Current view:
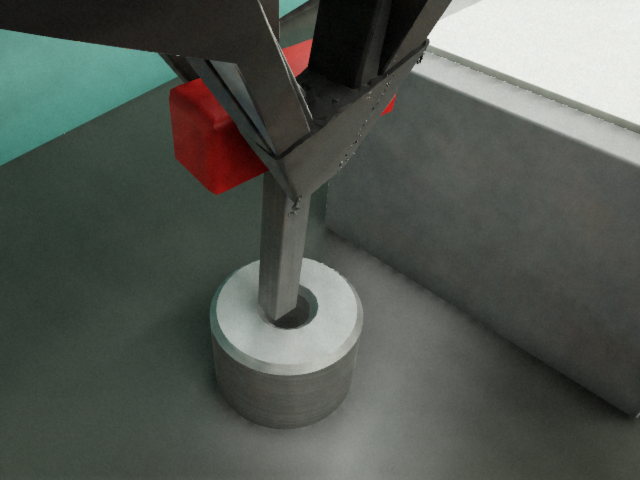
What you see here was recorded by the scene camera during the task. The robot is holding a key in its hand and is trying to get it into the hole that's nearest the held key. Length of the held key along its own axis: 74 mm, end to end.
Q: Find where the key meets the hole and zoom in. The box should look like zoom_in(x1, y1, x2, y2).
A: zoom_in(180, 180, 390, 390)
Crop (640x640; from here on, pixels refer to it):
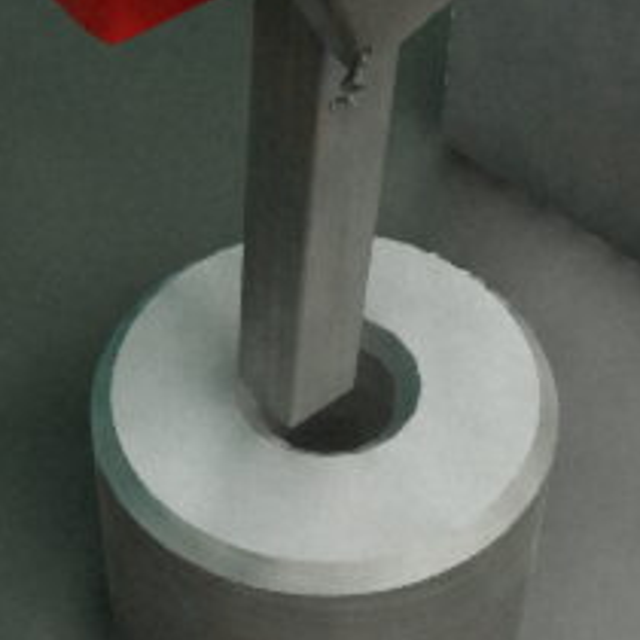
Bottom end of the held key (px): (295, 381)
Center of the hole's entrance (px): (327, 381)
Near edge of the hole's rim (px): (326, 452)
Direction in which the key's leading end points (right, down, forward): [-0.11, 0.66, 0.74]
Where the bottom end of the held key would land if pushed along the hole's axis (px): (295, 412)
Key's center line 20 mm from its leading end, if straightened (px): (298, 222)
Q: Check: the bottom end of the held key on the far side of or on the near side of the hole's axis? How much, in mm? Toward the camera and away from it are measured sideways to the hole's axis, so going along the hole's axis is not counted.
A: Near side, 4 mm
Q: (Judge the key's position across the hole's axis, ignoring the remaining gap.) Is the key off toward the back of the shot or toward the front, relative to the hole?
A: Toward the front
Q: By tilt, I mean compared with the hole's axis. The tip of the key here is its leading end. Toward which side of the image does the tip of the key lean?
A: Left
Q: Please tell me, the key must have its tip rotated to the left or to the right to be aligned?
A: To the right.
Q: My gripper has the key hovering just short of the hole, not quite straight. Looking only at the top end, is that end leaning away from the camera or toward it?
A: Toward the camera.
